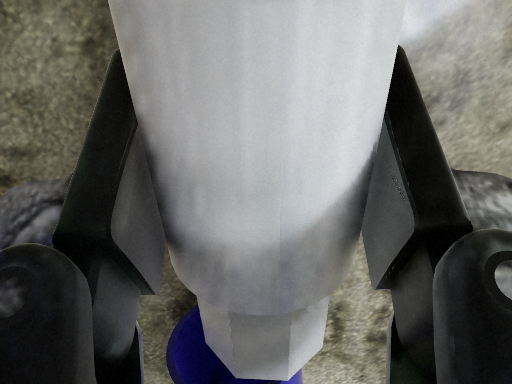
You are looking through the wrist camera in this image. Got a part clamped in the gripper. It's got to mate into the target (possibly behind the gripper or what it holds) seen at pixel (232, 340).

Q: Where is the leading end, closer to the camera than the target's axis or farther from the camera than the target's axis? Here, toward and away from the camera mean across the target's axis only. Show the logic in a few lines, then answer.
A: Leading end at (264, 323), target at (232, 340)
Gap along the axis ≈ 7.4 mm
Pushed straight in, it lands at (267, 342)
Its miss has a component of 10.0 px closer to the camera
Scale that way ≈ 3.14 px/mm
Offset = 10.0 / 3.14 = 3.2 mm
So: Closer
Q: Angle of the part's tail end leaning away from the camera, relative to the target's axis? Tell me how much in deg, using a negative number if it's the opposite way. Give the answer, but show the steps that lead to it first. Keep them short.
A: If it were straight, the part would be seen about 40° from end-on
It's seen about 33° from end-on
Its tail end leans 40 - 33 = 7° closer to the camera, so its leading end points farther from the camera
So: -7
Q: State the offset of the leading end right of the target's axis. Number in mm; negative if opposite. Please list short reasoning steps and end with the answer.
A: Leading end at (264, 323), target at (232, 340)
Gap along the axis ≈ 7.4 mm
Pushed straight in, it lands at (267, 342)
Its miss has a component of 33.5 px right
Scale that way ≈ 3.74 px/mm
Offset = 33.5 / 3.74 = 9.0 mm
So: 9.0
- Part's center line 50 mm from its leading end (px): (261, 159)
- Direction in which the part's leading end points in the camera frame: [0.03, 0.79, 0.62]
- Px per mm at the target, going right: 3.7
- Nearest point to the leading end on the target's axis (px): (228, 321)
